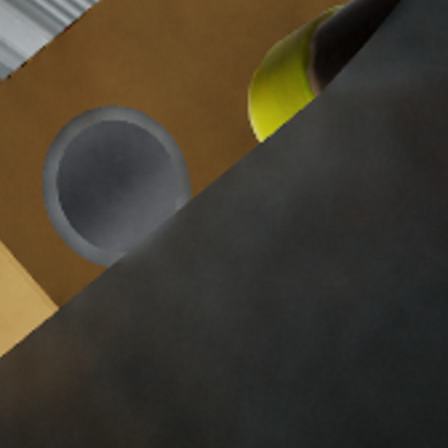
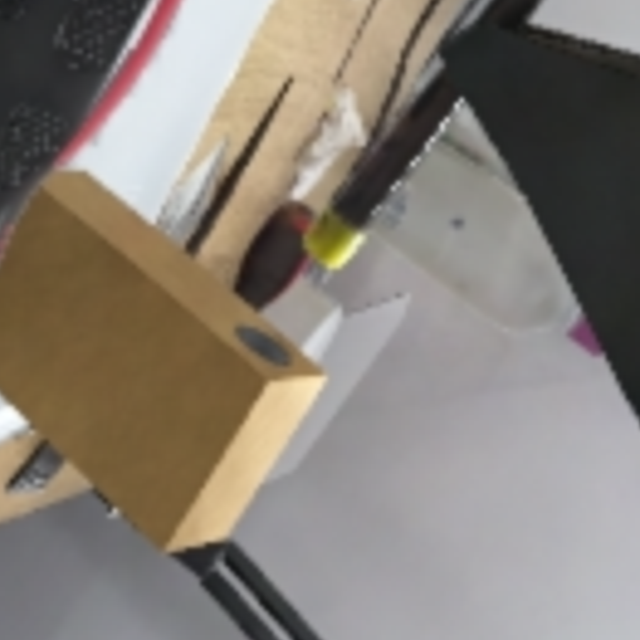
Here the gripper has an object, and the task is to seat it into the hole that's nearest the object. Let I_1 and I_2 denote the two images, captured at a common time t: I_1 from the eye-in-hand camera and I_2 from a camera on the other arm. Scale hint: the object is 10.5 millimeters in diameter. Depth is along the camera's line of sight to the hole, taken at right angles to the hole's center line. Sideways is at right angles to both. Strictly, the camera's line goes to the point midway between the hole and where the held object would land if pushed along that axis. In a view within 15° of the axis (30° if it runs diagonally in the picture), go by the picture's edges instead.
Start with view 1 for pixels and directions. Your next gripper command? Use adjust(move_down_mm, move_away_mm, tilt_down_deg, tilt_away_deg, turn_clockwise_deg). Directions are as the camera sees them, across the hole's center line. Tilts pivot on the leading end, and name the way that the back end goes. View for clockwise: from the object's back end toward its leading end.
adjust(-3.2, -1.6, 0, 9, 0)
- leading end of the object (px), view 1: (298, 109)
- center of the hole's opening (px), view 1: (119, 184)
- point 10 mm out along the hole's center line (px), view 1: (176, 144)
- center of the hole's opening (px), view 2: (263, 345)
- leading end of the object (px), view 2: (319, 254)
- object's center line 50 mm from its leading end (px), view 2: (456, 80)
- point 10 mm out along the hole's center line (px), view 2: (285, 308)
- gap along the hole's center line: 24 mm
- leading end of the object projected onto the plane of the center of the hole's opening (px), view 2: (268, 341)
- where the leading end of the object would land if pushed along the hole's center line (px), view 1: (151, 206)
